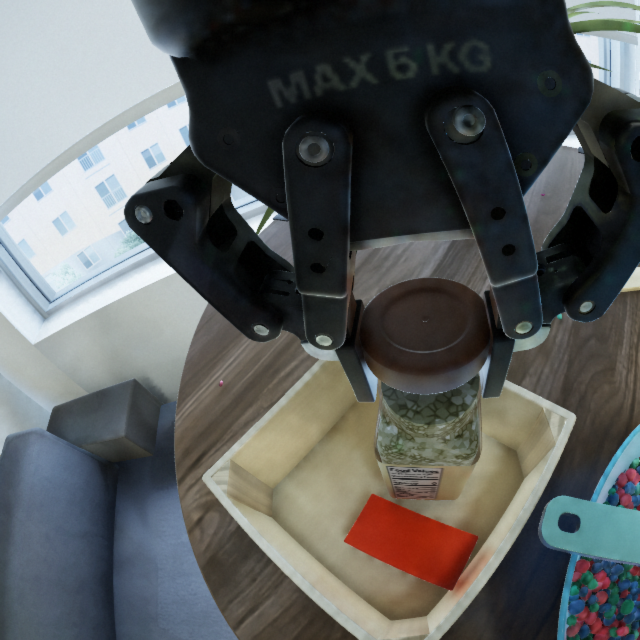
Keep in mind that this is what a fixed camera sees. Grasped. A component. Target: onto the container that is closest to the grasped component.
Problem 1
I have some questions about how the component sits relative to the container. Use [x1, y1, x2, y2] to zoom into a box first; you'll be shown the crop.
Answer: [330, 270, 550, 490]
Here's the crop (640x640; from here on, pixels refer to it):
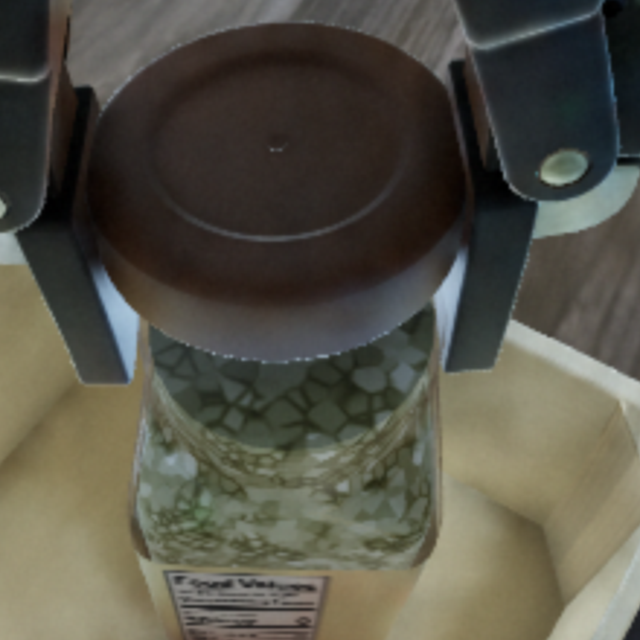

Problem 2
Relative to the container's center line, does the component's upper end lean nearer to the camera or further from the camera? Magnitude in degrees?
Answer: Further, 4 degrees

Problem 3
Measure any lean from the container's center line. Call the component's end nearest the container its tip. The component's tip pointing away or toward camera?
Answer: toward

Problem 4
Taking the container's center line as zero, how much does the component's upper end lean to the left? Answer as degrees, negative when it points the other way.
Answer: 0

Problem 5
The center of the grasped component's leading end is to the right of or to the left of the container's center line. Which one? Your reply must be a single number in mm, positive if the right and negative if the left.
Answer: -1

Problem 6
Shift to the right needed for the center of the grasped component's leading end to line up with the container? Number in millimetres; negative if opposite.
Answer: 1

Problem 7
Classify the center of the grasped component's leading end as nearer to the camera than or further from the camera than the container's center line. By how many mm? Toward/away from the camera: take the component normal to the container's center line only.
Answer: Further, 12 mm
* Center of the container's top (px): (292, 312)
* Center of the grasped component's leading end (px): (279, 207)
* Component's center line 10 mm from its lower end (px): (276, 147)
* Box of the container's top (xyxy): [136, 190, 446, 455]
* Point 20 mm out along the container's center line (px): (291, 204)
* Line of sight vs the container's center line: 32 degrees
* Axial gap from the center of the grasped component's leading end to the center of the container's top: 4 mm
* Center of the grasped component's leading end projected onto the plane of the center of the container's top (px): (280, 228)
